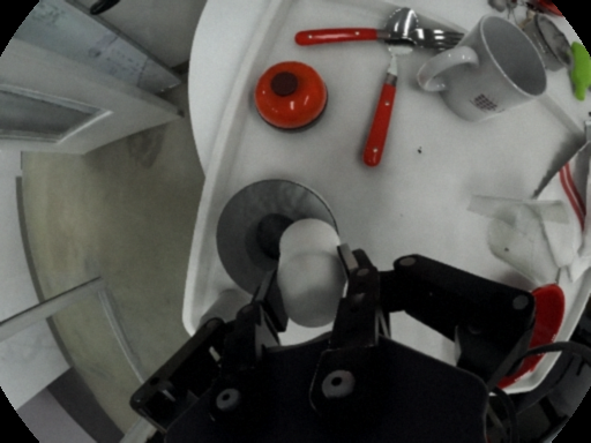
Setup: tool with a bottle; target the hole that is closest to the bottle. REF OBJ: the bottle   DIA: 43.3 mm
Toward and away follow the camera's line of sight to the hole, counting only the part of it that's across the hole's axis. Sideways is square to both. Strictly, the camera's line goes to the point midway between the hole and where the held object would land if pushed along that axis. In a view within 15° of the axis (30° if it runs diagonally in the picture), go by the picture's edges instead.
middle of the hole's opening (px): (274, 244)
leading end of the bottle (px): (309, 246)
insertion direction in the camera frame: [0.13, -0.14, 0.98]
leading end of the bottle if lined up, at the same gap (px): (272, 245)
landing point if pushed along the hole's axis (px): (310, 245)
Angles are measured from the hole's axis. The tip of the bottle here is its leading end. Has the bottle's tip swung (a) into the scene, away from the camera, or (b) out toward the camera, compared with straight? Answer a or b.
b
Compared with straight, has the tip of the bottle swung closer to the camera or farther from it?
closer
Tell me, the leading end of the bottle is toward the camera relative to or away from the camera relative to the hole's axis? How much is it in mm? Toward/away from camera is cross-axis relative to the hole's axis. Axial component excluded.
14 mm toward
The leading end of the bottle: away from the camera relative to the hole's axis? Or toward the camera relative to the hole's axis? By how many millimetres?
14 mm toward
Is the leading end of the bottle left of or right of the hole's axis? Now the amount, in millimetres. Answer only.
23 mm right
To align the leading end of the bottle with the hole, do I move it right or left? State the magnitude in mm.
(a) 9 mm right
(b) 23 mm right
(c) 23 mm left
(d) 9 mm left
c
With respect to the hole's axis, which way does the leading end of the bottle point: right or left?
left
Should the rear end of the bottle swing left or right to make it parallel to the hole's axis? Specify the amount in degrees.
10.2° left
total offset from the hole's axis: 27 mm
